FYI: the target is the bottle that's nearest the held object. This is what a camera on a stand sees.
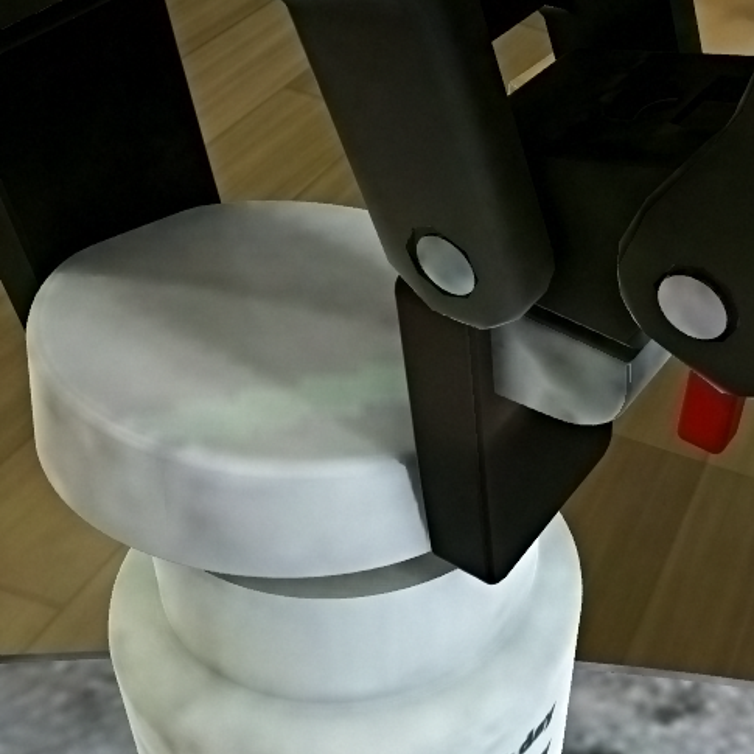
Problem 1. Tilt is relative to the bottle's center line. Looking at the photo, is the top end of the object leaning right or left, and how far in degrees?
Right, 5.6°
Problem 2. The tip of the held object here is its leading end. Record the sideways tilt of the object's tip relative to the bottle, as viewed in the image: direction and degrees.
Left, 5.6°
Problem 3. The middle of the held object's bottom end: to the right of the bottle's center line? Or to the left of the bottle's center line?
Left
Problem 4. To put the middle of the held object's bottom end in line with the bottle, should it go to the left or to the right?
Right
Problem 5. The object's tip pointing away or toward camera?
toward
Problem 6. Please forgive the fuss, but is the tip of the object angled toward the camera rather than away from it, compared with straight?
Yes
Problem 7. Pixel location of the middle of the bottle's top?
[351, 444]
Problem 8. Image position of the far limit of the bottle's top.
[341, 322]
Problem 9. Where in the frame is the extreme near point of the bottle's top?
[364, 597]
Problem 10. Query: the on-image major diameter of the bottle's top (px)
411
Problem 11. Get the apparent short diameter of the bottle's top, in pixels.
272
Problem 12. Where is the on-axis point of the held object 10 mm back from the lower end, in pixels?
[309, 337]
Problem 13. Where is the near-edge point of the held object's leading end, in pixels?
[314, 581]
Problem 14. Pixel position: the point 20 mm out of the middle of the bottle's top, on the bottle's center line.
[344, 297]
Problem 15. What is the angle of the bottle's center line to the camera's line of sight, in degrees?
44.9
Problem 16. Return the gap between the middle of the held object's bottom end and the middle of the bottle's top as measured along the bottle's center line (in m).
0.0040
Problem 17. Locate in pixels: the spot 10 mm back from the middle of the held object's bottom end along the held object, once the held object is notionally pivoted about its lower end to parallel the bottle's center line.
[298, 343]
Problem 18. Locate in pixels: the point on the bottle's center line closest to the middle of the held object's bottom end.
[350, 417]
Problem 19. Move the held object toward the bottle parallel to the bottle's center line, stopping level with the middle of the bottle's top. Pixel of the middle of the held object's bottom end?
[307, 443]
